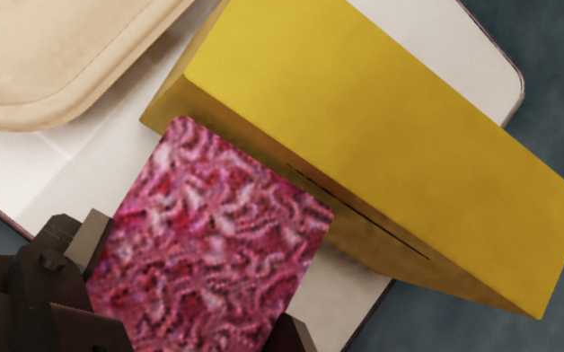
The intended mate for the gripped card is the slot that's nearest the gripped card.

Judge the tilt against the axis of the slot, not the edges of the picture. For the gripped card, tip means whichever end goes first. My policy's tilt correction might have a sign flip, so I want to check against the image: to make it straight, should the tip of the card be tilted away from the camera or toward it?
The tip should be tilted away from the camera.
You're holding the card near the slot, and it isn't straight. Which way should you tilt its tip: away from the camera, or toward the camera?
away
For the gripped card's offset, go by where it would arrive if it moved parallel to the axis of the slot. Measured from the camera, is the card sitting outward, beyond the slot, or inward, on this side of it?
Inward
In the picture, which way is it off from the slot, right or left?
left
